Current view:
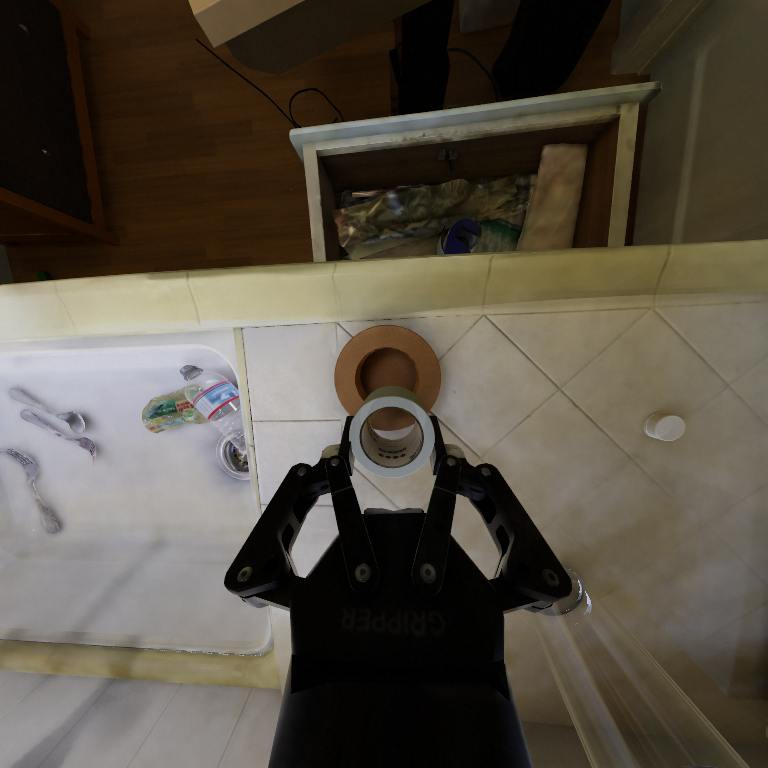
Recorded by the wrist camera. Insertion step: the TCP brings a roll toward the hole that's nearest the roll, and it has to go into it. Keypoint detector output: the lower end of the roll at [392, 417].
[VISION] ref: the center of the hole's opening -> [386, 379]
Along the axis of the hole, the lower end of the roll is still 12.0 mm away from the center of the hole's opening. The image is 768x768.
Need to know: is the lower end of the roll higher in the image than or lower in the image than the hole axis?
lower

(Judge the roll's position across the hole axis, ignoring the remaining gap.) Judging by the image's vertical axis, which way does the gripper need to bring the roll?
Up

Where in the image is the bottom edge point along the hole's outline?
[386, 411]

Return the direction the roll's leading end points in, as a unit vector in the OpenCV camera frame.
[0.05, -0.13, 0.99]

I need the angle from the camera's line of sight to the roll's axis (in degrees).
16 degrees

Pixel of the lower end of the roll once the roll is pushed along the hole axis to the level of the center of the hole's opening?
[392, 414]

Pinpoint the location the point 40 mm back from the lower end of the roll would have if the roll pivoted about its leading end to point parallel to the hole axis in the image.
[390, 434]
